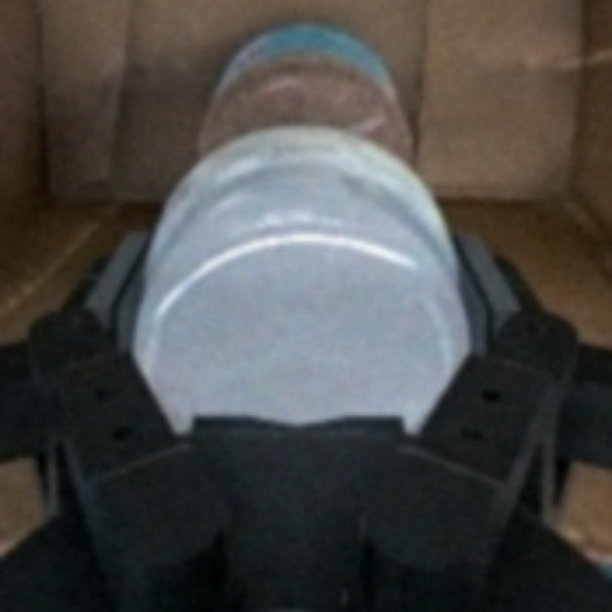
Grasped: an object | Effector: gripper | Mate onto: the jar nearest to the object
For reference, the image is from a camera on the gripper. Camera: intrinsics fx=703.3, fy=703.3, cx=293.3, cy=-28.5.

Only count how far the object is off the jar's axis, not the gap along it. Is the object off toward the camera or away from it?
away
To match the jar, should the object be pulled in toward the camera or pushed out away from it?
Pulled in
